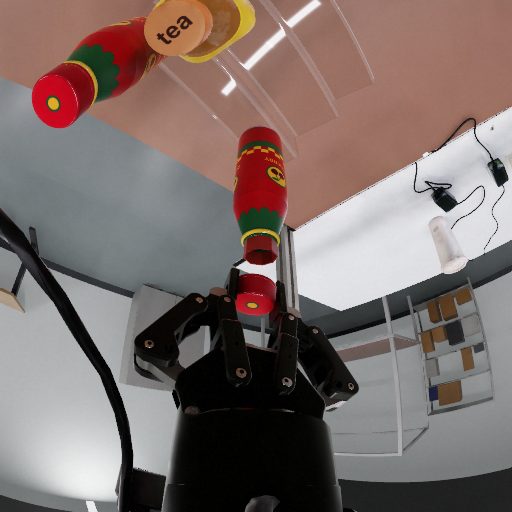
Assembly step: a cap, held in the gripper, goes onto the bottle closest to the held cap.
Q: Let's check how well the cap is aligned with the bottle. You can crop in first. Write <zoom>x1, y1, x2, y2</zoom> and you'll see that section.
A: <zoom>200, 240, 300, 340</zoom>
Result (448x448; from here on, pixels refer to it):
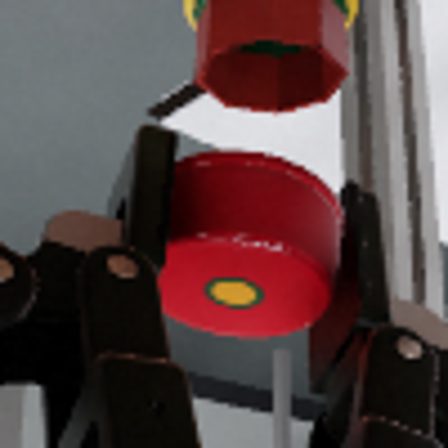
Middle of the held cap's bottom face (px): (246, 205)
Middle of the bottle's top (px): (271, 77)
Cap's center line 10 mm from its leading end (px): (239, 251)
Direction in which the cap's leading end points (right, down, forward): [0.11, -0.74, 0.66]
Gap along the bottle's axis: 27.9 mm
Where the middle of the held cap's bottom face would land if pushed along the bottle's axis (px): (247, 77)
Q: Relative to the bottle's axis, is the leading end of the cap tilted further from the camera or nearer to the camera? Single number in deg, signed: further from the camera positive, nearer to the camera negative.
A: 10
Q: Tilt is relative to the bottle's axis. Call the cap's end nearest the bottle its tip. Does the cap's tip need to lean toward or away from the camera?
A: It needs to lean toward the camera.
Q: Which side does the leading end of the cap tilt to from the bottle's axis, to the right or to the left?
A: Right
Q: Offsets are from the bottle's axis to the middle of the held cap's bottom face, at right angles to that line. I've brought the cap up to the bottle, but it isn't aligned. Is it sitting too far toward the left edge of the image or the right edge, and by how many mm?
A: The left edge, 4.7 mm
